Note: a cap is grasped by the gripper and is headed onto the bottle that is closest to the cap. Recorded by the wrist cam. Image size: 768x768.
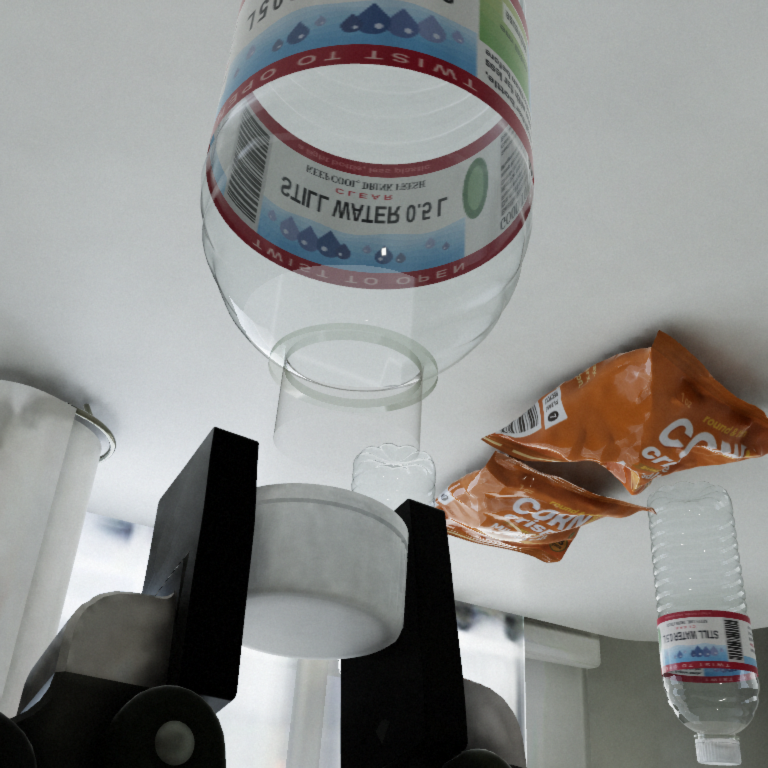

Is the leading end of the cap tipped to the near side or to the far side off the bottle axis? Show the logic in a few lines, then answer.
If it were straight, the cap would be seen about 72° from end-on
It's seen about 64° from end-on
Its rear end leans 72 - 64 = 8° to the near side, so its leading end points to the far side
=> Far side

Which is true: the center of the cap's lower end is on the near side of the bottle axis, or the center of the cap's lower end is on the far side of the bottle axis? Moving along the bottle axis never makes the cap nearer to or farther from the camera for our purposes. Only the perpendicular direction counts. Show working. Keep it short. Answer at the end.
Leading end at (312,531), bottle at (352,376)
Gap along the axis ≈ 30.8 mm
Pushed straight on, it lands at (331,352)
Its miss has a component of 21.3 px to the near side
Scale that way ≈ 2.9 px/mm
Offset = 21.3 / 2.9 = 7.3 mm
=> Near side
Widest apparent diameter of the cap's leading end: 193 px
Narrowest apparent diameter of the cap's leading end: 86 px
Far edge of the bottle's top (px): (348,413)
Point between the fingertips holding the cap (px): (305,499)
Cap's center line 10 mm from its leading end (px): (304,595)
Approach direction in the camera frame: [0.06, -0.88, 0.48]
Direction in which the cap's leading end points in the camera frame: [0.05, -0.80, 0.60]
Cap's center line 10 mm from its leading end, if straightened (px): (305,598)
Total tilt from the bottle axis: 8 degrees
